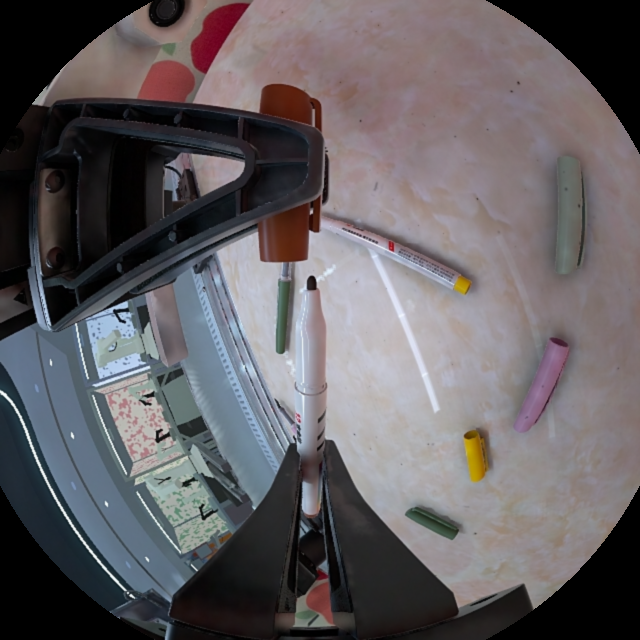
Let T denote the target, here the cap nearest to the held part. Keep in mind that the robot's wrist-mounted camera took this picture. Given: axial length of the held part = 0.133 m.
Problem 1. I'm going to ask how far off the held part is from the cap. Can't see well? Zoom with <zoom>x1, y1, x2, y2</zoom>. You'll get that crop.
<zoom>220, 230, 390, 400</zoom>
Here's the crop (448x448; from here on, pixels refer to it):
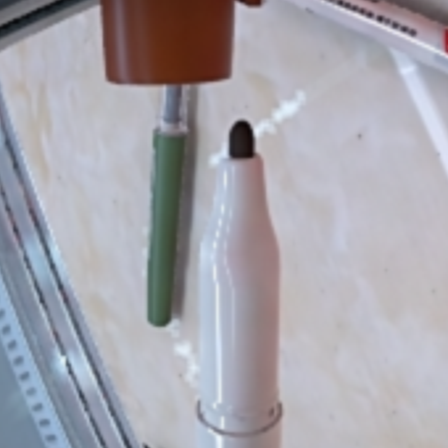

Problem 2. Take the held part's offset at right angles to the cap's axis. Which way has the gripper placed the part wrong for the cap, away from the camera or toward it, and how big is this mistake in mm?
Away from the camera, 3 mm.

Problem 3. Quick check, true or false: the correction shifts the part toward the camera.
True

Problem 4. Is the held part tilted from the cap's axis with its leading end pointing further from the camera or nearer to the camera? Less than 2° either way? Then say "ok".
nearer

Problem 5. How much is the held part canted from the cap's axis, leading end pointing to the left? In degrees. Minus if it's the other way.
0
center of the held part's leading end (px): [241, 119]
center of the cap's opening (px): [169, 78]
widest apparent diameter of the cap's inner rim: 110 px
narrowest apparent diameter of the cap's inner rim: 11 px
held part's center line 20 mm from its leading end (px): [239, 311]
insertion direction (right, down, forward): [0.01, -0.94, -0.34]
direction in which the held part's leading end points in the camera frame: [0.02, -0.91, -0.41]
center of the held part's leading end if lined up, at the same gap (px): [169, 126]
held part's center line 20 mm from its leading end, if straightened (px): [242, 318]
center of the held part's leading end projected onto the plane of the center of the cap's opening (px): [242, 74]
